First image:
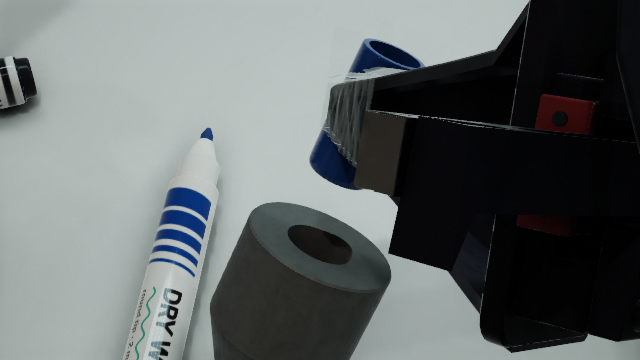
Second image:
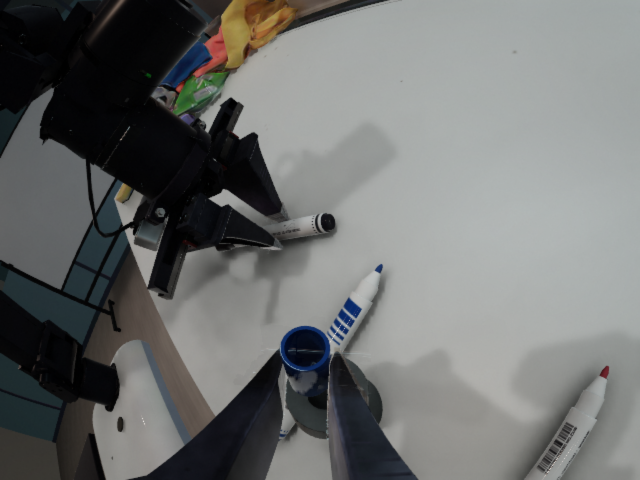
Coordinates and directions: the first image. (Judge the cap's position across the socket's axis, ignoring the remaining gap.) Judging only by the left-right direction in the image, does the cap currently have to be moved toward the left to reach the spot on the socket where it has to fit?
No
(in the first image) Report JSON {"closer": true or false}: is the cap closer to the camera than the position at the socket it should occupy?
{"closer": true}
